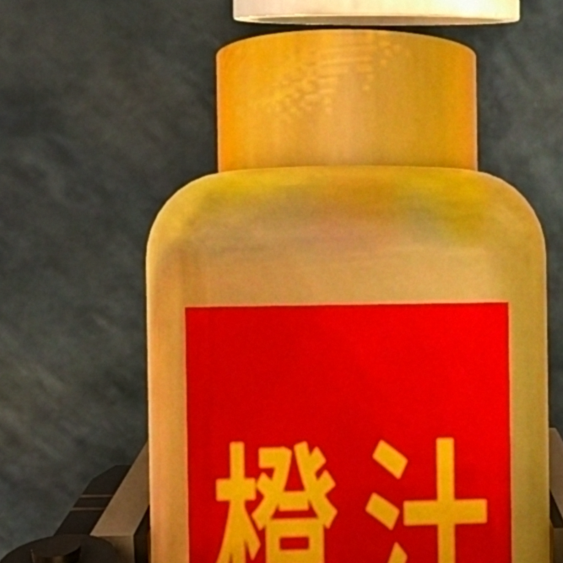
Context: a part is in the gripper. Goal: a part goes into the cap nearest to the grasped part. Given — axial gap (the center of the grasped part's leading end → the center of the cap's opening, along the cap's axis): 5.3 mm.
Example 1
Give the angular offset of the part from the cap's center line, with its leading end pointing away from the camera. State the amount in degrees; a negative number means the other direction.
12
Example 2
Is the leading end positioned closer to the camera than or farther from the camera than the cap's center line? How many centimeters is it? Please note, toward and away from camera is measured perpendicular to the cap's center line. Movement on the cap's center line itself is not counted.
Can't tell exactly from this view: probably between 1.10 cm closer and 0.50 cm farther. A closer look or another angle would help.
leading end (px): (347,59)
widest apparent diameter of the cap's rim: 256 px
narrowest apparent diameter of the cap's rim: 10 px
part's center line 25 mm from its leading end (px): (350,243)
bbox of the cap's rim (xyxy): [249, 15, 505, 24]
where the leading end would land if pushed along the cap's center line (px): (346,19)
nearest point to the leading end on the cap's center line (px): (377,59)
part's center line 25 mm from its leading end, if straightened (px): (350,240)
